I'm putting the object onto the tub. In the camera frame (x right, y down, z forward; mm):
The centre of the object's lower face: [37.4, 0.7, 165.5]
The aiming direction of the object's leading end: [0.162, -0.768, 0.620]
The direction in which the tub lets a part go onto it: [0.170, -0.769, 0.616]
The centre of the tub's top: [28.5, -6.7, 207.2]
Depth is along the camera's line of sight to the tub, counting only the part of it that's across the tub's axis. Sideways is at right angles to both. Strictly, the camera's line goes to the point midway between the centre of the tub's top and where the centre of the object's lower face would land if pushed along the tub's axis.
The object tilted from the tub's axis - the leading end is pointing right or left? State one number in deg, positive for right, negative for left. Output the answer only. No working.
0

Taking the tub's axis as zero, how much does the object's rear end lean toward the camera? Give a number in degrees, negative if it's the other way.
0

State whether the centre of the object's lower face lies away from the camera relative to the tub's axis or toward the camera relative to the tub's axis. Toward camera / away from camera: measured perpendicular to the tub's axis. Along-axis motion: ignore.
toward

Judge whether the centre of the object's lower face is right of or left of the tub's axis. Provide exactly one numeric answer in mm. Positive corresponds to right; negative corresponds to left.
16.5
